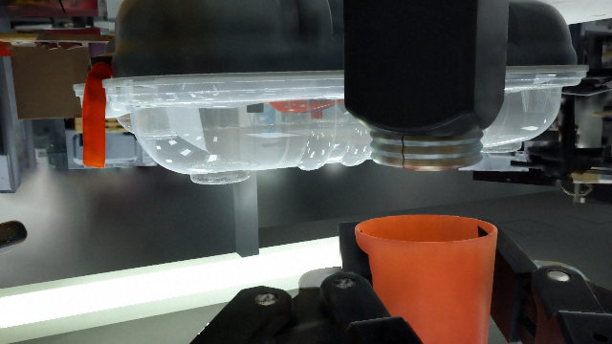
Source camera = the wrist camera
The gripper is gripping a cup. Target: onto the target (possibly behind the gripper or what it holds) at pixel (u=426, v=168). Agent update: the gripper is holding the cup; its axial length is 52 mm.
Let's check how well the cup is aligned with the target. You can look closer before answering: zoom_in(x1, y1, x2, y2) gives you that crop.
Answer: zoom_in(310, 84, 570, 344)
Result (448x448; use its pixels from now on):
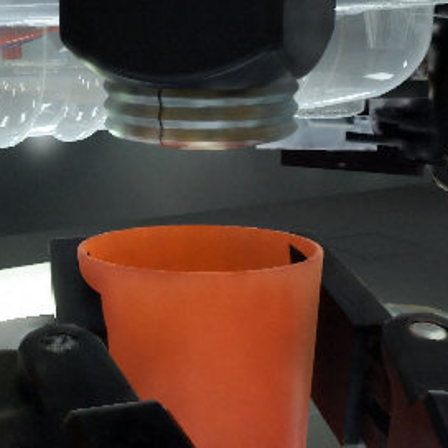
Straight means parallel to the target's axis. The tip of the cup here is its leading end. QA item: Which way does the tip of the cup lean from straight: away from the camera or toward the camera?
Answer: The tip leans 4° away from the camera.
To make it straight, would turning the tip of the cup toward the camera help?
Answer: Yes
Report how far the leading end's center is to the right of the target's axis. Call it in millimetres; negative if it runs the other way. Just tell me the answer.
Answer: 0
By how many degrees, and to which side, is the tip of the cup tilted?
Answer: 3° to the left
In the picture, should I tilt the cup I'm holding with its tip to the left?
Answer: No
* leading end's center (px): (196, 243)
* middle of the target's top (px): (200, 145)
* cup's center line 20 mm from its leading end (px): (200, 358)
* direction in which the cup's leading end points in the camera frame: [-0.05, -1.00, -0.08]
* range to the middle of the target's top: 14.7 cm
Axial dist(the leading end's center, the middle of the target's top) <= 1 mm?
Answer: no
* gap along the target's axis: 17 mm
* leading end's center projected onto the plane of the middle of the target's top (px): (198, 143)
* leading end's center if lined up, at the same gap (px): (198, 246)
